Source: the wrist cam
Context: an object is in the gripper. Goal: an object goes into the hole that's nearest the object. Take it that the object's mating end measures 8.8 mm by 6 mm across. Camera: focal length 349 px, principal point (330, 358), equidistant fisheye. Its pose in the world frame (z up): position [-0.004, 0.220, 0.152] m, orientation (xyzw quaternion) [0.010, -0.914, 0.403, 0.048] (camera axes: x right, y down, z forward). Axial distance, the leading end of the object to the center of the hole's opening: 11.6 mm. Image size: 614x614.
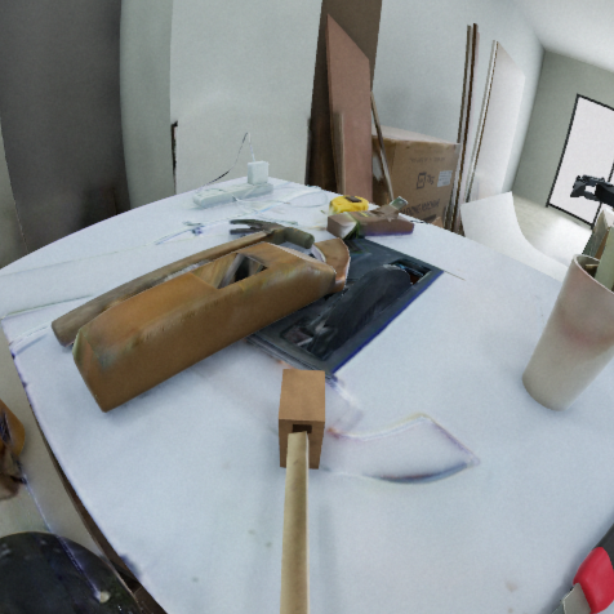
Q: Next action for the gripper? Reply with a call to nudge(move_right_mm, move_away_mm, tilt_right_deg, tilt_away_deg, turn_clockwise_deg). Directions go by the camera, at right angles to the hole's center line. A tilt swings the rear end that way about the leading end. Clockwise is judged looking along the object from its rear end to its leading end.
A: nudge(1.6, 9.6, -1, 11, 15)
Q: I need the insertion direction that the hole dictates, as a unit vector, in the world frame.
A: [0.00, -1.00, 0.00]
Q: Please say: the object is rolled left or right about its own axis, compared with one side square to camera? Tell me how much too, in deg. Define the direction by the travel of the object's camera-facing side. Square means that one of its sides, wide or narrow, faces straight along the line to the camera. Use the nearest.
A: Hard to tell from this view: somewhere between 31 degrees left and 1 degree left. I'd look again from closer, or from another side.
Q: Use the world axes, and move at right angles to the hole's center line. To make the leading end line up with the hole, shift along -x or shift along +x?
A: -x
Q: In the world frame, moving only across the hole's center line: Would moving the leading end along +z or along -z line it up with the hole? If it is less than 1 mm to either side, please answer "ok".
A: -z
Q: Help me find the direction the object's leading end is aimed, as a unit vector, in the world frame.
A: [0.01, -0.98, -0.19]
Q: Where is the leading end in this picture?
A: (298, 436)
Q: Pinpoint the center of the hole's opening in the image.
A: (302, 428)
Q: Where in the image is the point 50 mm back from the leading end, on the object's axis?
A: (296, 529)
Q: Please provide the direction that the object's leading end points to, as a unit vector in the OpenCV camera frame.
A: [-0.05, -0.52, 0.85]
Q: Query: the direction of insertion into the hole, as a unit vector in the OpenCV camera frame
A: [-0.02, -0.68, 0.74]
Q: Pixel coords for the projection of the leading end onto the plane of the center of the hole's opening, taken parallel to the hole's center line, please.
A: (299, 417)
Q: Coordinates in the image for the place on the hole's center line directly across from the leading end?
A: (301, 448)
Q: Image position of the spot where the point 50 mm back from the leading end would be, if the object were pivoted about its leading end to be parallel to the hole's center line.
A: (294, 539)
